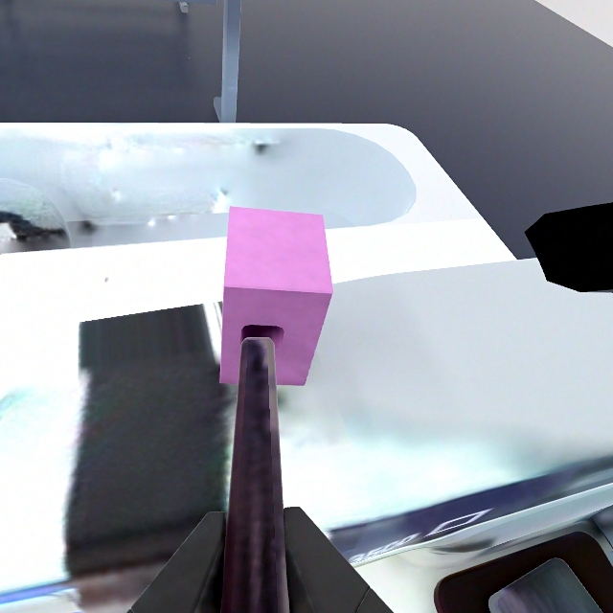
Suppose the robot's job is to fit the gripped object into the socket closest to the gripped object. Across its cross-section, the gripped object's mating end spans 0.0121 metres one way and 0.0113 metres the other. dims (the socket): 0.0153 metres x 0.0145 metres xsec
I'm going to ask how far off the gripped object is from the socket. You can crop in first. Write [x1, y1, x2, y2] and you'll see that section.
[130, 190, 400, 460]
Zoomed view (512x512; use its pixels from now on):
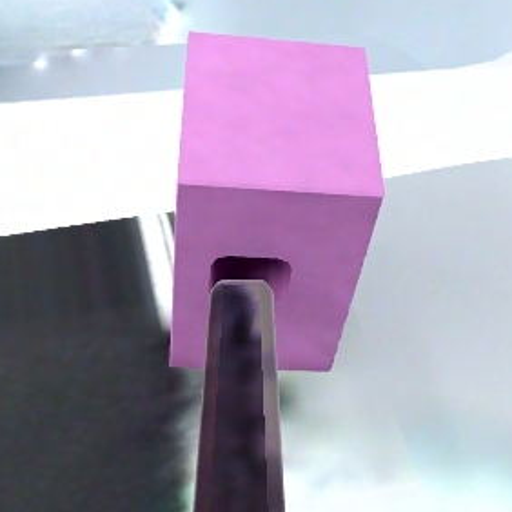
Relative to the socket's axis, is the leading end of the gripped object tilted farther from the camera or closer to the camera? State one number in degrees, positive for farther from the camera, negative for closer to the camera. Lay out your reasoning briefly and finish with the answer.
If it were straight, the gripped object would be seen about 54° from end-on
It's seen about 47° from end-on
Its rear end leans 54 - 47 = 7° closer to the camera, so its leading end points farther from the camera
Answer: 7
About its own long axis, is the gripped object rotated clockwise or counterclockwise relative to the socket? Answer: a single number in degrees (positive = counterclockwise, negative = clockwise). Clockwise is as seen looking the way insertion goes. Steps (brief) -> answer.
Across its leading end, its midline runs from [212, 296] to [271, 295]
Matched to the socket, that would run from [212, 294] to [271, 297]
So it's rolled about 6° counterclockwise
Answer: 6
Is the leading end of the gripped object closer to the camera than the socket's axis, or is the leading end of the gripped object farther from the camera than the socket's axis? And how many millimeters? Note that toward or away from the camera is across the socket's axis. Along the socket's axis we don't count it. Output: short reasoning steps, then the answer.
Leading end at [242, 295], socket at [249, 280]
Gap along the axis ≈ 9.7 mm
Pushed straight in, it lands at [242, 253]
Its miss has a component of 27.3 px closer to the camera
Scale that way ≈ 3.25 px/mm
Offset = 27.3 / 3.25 = 8.4 mm
Answer: Closer, 8.4 mm
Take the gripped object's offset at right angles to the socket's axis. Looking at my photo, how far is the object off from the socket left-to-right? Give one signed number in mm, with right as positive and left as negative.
-1.4 mm
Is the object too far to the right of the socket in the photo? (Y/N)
N
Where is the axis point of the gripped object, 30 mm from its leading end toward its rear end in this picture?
[240, 441]
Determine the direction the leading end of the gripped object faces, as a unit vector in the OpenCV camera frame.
[-0.07, -0.68, 0.73]
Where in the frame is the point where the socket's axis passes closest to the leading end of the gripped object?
[249, 322]
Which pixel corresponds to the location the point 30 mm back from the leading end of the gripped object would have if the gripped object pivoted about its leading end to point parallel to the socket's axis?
[240, 453]
